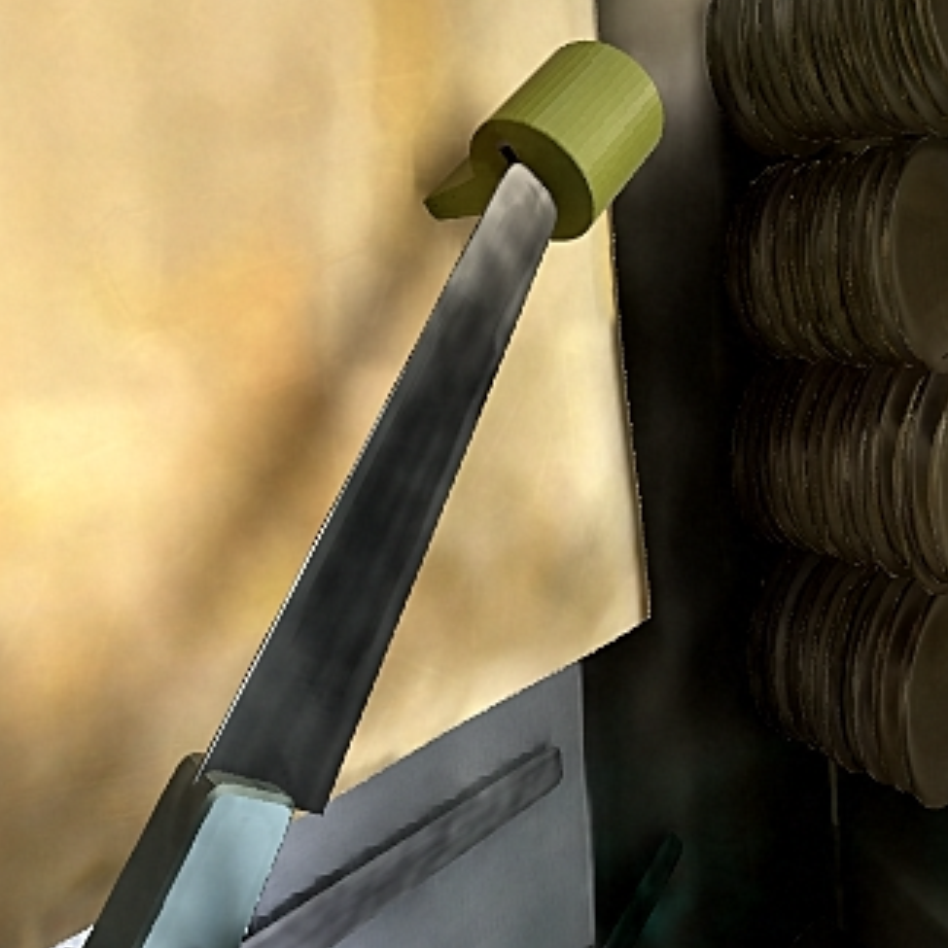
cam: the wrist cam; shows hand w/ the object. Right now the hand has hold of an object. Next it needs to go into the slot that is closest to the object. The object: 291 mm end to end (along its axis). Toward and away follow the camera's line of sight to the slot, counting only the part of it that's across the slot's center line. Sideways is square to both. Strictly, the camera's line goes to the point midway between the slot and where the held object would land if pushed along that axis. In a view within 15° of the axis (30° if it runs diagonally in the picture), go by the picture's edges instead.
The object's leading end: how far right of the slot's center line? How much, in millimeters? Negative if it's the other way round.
1.4
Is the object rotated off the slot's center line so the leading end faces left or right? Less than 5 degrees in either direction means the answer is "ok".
left
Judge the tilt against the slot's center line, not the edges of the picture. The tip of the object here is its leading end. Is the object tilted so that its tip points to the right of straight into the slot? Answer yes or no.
no
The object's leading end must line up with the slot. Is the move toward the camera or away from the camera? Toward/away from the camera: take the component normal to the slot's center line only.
away
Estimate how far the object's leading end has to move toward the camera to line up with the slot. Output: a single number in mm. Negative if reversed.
-8.3
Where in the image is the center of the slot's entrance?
(529, 184)
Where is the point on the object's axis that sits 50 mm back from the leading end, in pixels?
(478, 314)
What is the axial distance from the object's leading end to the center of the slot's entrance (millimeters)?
3.1 mm
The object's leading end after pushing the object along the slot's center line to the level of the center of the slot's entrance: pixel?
(543, 175)
